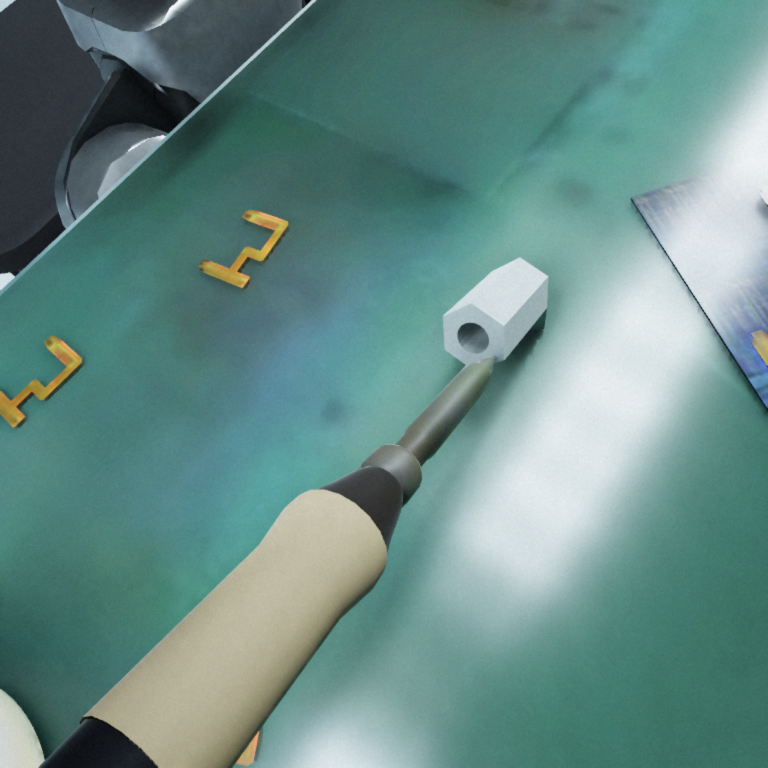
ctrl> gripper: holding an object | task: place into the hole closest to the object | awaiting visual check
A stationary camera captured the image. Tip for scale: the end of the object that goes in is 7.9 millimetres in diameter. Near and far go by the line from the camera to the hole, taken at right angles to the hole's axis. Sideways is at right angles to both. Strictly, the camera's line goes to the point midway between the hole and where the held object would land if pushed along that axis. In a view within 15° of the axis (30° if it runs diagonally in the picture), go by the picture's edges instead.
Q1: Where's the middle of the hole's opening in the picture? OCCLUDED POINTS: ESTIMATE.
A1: (472, 338)
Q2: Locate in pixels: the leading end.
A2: (492, 358)
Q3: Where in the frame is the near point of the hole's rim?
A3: (482, 327)
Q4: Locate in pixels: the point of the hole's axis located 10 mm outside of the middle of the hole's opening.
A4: (457, 354)
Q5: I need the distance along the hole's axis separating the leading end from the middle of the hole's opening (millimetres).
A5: 3 mm
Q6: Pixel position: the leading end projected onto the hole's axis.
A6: (469, 342)
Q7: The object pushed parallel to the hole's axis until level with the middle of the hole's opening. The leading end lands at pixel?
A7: (495, 354)
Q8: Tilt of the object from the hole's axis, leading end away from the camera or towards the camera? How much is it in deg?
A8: away, 5°
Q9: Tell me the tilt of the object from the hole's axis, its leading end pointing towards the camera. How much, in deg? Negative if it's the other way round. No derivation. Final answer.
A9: -5
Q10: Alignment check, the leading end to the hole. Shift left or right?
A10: left
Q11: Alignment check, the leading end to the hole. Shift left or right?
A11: left
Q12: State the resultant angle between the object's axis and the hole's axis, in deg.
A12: 5°
